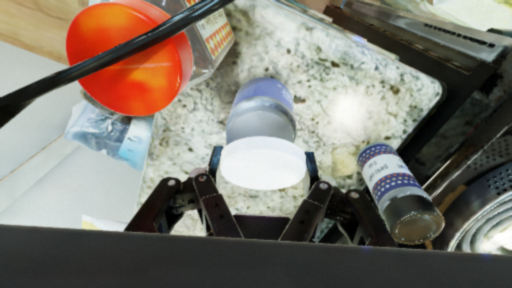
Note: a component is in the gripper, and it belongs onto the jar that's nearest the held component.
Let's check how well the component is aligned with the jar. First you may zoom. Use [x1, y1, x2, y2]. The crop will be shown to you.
[200, 80, 340, 220]
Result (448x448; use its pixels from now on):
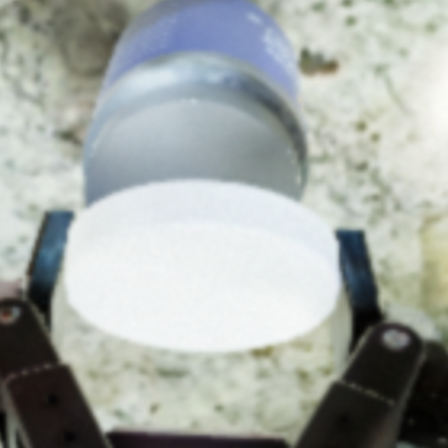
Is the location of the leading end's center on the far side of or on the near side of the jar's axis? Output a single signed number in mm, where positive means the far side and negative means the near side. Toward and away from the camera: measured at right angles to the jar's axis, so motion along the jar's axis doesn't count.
0.3
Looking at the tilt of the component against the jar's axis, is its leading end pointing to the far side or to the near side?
near side
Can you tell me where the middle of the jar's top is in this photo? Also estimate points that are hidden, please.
(191, 199)
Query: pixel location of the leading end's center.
(201, 255)
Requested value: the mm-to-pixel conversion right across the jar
3.7
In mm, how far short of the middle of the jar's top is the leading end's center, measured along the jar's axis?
25.1 mm
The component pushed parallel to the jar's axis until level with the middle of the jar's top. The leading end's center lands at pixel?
(204, 201)
